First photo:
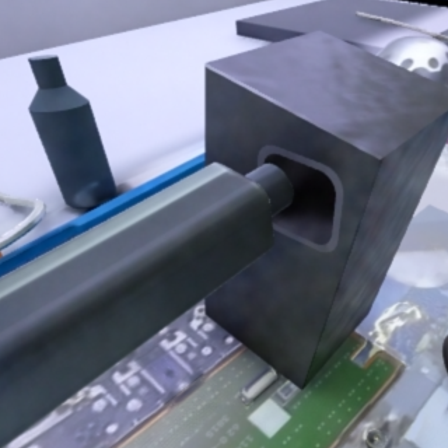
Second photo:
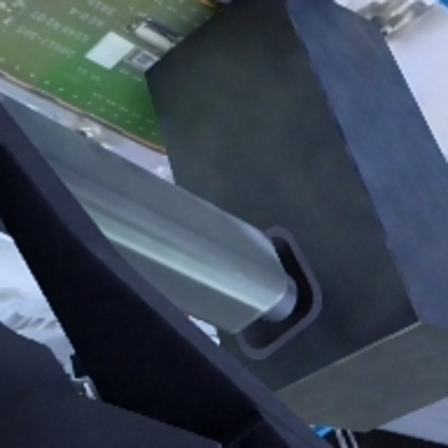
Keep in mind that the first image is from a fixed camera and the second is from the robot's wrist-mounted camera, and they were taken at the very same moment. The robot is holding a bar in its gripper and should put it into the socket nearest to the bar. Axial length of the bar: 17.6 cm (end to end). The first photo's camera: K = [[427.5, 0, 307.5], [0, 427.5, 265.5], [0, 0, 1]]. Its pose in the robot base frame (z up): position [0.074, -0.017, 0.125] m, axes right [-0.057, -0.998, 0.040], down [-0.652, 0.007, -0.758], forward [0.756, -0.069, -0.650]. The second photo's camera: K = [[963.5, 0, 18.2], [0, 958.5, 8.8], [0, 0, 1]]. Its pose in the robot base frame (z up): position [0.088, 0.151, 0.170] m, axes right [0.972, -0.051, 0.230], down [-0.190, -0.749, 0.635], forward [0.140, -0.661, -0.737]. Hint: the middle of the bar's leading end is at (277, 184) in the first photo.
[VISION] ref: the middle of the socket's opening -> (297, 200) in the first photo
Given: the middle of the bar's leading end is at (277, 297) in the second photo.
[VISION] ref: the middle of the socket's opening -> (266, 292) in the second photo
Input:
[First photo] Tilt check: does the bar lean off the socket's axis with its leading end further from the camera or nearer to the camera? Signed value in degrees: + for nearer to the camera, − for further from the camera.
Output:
7.6
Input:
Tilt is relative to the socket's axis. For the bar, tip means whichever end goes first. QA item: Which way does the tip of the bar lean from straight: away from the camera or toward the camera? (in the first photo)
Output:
The tip leans 7.6° toward the camera.
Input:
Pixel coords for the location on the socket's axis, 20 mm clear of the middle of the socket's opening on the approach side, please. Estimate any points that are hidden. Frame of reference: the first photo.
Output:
(231, 245)
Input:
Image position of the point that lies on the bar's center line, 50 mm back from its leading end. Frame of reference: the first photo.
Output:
(39, 336)
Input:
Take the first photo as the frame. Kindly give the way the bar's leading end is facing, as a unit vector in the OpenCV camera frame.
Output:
[0.66, -0.54, 0.52]
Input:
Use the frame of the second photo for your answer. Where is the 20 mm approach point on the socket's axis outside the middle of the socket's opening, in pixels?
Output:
(197, 273)
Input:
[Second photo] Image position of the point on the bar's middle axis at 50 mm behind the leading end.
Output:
(92, 207)
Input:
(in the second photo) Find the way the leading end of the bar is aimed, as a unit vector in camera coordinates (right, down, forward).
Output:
[0.75, 0.45, 0.49]
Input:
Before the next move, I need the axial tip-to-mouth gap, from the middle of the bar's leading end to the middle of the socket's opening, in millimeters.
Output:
2.8 mm
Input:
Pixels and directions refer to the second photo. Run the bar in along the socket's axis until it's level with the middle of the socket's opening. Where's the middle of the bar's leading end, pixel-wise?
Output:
(286, 299)
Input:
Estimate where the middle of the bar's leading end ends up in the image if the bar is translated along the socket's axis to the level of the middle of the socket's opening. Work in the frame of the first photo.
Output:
(285, 179)
